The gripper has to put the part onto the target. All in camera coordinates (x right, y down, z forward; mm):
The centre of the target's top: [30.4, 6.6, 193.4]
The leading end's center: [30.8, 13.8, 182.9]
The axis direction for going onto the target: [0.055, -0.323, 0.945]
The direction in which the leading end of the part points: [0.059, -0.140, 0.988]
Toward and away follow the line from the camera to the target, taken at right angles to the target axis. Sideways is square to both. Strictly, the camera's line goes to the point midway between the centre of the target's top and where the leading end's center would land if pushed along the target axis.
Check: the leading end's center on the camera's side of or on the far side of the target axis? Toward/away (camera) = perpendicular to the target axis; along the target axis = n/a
Far side
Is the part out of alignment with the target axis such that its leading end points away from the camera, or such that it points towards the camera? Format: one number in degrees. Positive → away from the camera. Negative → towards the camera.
+10
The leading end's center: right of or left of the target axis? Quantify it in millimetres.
0.1 mm right
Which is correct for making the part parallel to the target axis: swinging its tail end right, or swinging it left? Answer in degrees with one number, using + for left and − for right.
+3
